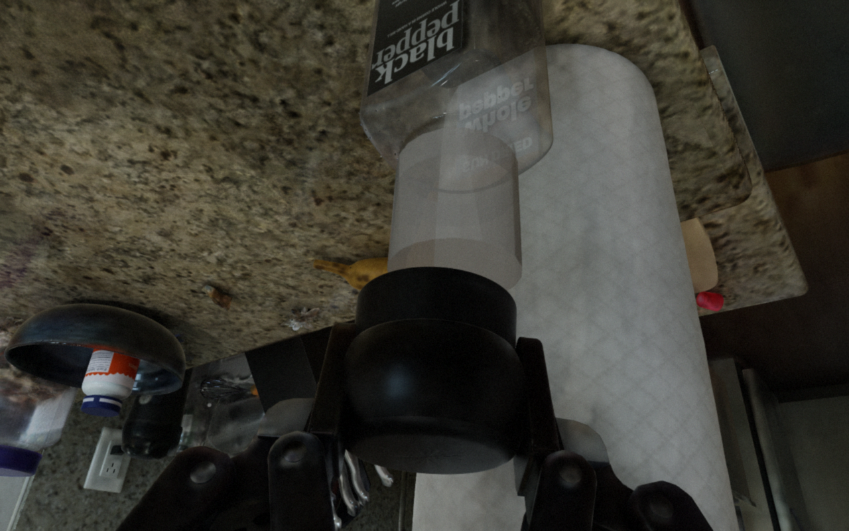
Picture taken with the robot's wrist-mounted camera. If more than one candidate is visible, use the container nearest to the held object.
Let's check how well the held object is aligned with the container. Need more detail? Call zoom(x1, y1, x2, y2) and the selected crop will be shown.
zoom(280, 190, 600, 510)
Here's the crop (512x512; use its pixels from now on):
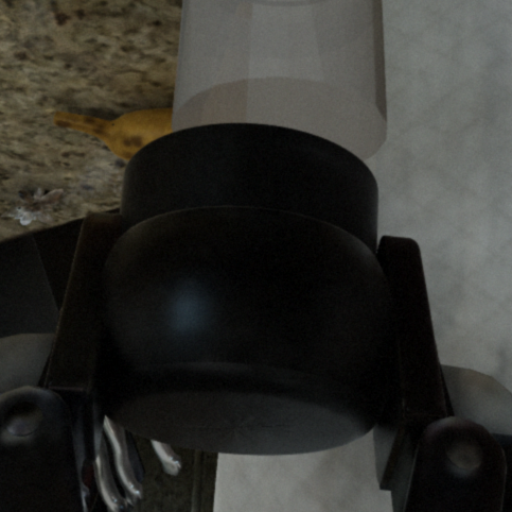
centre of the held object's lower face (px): [249, 191]
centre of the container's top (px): [278, 133]
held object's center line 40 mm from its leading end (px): [236, 407]
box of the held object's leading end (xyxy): [124, 121, 377, 245]
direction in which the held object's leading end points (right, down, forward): [0.07, -0.84, 0.55]
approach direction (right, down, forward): [0.05, -0.87, 0.48]
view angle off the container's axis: 62°
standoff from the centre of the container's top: 12.5 mm
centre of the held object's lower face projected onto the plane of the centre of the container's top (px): [252, 132]
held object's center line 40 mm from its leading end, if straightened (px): [241, 411]
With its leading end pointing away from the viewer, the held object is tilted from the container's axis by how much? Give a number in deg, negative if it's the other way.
4
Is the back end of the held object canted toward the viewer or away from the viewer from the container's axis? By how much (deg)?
toward, 4°
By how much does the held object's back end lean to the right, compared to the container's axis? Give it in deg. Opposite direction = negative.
-1
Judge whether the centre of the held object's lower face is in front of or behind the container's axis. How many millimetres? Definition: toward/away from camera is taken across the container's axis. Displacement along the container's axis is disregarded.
in front, 0.2 mm
